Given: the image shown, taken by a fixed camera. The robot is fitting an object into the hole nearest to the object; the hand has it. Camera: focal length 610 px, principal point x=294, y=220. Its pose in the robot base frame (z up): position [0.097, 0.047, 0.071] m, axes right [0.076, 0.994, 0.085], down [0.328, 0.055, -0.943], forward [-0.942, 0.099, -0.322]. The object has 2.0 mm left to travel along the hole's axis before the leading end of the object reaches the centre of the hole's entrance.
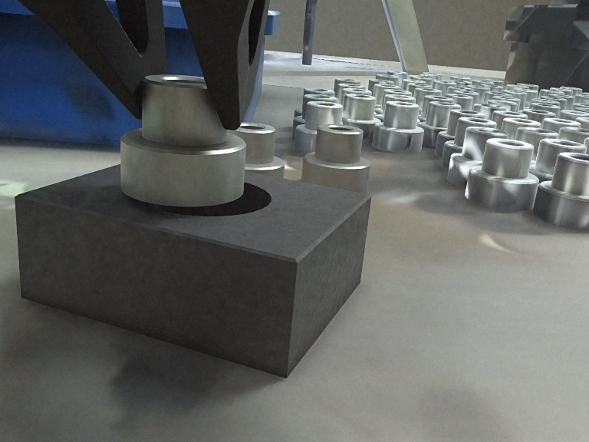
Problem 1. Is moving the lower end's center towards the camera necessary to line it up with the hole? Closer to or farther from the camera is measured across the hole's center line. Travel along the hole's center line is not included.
no
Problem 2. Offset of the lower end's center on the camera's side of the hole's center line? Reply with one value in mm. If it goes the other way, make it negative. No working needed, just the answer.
2
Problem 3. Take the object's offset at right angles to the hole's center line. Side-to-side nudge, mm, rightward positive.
5 mm
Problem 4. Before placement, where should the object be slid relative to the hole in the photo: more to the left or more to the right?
It should be slid more to the right.
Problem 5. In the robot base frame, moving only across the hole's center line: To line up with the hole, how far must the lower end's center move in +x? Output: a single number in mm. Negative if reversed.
-2
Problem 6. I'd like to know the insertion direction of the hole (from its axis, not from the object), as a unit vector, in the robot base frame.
[0.00, 0.00, -1.00]
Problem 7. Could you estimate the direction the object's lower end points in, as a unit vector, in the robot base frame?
[0.00, 0.00, -1.00]
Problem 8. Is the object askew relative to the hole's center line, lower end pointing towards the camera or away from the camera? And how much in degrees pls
0°
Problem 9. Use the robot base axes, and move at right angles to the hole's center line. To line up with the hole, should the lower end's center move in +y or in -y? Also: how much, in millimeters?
+y, 5 mm
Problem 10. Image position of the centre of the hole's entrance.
x=203, y=194
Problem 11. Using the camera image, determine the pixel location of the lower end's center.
x=183, y=188
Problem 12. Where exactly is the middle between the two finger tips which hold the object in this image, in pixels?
x=194, y=108
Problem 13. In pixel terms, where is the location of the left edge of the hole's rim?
x=133, y=191
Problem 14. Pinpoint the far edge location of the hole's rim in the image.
x=203, y=176
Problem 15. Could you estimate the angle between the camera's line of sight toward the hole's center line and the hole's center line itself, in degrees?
73°
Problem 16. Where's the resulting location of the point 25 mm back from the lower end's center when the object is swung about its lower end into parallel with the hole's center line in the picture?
x=186, y=84
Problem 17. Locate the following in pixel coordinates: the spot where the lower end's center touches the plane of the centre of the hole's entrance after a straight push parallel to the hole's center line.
x=183, y=195
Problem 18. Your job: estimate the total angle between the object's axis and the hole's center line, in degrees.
0°
